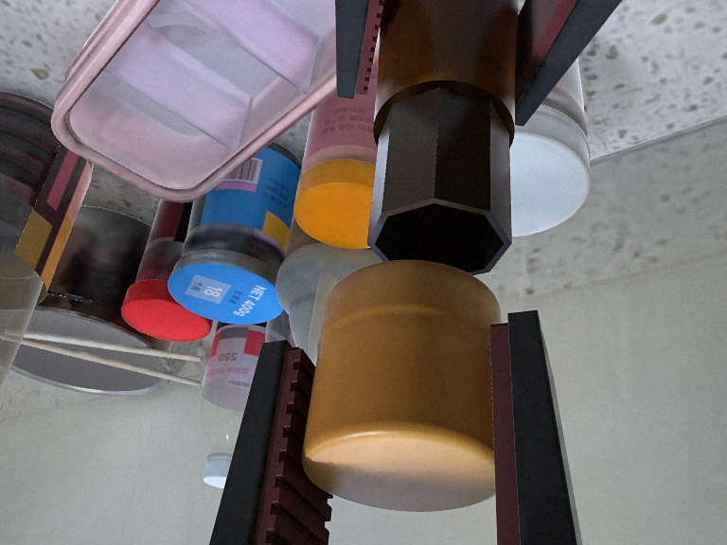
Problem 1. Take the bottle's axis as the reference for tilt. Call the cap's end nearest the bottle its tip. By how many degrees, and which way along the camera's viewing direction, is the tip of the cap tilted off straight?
5° away from the camera

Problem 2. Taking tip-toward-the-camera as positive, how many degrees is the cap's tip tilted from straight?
-5 degrees

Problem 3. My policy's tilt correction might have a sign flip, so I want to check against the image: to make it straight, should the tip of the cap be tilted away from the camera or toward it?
The tip should be tilted toward the camera.

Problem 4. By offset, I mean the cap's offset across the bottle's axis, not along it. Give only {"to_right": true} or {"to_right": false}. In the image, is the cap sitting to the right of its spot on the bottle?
{"to_right": false}

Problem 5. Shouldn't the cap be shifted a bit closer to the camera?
Yes

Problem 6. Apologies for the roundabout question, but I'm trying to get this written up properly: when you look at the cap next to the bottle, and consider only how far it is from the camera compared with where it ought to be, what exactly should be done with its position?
Move it closer to the camera
